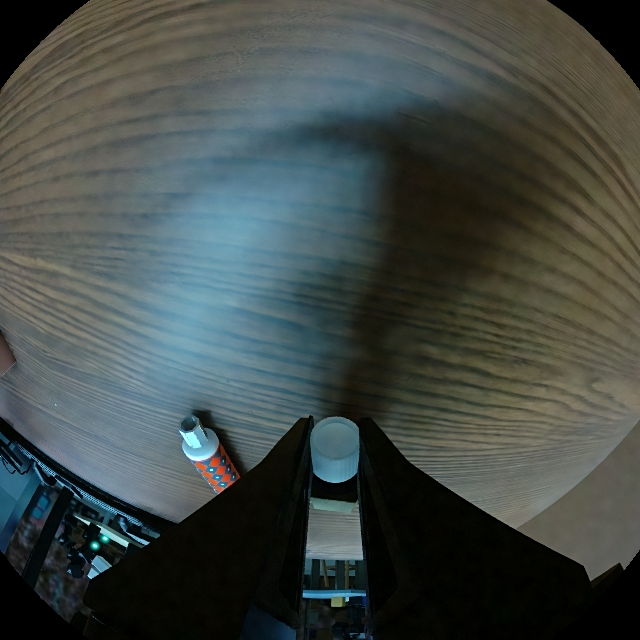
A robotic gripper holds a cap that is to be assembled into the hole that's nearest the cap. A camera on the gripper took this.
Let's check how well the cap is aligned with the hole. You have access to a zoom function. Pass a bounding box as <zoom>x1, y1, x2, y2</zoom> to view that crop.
<zoom>290, 410, 390, 510</zoom>
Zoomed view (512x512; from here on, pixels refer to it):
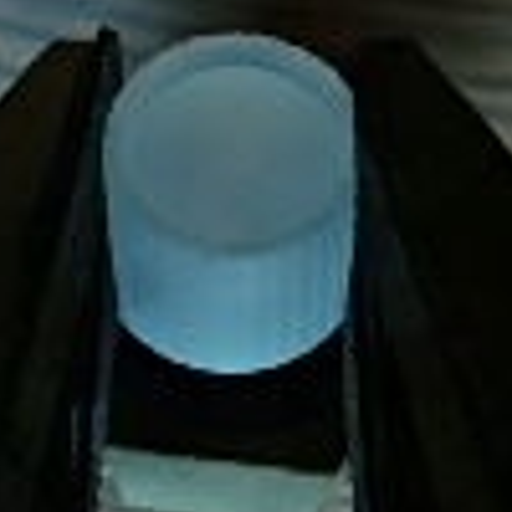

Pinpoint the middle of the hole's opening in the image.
[244, 284]

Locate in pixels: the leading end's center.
[232, 256]

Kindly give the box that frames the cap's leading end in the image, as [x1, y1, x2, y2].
[100, 145, 363, 375]

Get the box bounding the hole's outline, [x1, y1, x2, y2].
[116, 171, 373, 404]

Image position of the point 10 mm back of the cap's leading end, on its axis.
[234, 193]

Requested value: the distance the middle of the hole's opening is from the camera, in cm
10.5 cm

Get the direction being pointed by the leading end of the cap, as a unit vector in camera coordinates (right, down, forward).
[0.03, 0.80, 0.60]

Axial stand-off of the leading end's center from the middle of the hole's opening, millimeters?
6.0 mm

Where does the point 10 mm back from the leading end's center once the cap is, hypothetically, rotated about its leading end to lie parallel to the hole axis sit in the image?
[233, 206]

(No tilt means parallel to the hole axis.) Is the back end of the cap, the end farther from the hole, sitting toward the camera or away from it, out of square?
Away from it

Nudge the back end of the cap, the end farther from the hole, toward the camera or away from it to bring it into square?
Toward the camera

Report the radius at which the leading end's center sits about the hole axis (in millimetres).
1.0
